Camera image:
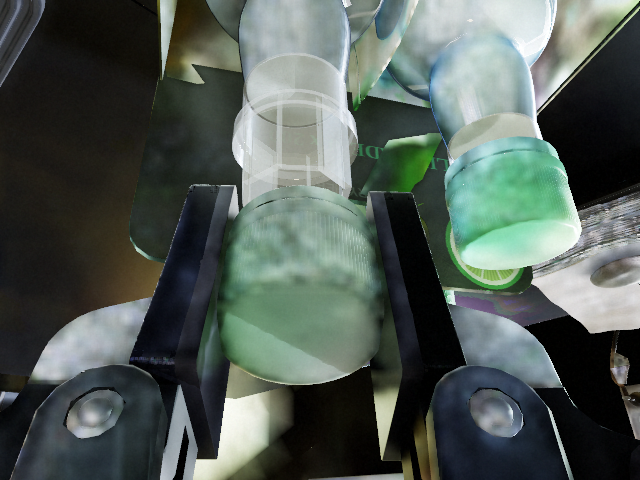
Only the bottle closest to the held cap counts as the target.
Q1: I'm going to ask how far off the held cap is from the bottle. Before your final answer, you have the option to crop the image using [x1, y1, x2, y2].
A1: [160, 100, 440, 380]
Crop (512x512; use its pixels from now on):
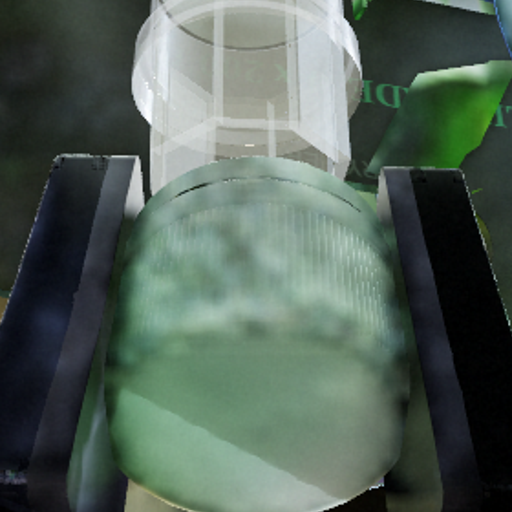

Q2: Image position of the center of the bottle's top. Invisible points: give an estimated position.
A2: (248, 177)

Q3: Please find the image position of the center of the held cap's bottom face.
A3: (258, 266)

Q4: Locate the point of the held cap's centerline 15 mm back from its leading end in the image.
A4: (257, 383)

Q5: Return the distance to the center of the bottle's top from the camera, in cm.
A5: 8.7 cm

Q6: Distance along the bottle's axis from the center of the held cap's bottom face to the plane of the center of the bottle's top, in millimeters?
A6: 9.9 mm

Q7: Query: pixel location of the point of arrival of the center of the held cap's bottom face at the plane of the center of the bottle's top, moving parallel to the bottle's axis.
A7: (257, 179)

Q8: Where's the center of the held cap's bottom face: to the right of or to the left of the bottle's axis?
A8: Right

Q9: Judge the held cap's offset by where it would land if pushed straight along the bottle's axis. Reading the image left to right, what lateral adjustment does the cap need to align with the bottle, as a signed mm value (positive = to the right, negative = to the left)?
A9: -0.9 mm

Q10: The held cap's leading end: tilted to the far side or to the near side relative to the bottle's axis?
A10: Far side

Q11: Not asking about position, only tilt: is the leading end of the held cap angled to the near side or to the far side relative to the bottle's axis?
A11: Far side

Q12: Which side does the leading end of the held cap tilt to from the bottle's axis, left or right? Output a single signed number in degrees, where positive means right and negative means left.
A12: +1

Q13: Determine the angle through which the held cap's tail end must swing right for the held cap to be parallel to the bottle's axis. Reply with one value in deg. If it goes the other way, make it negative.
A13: +1
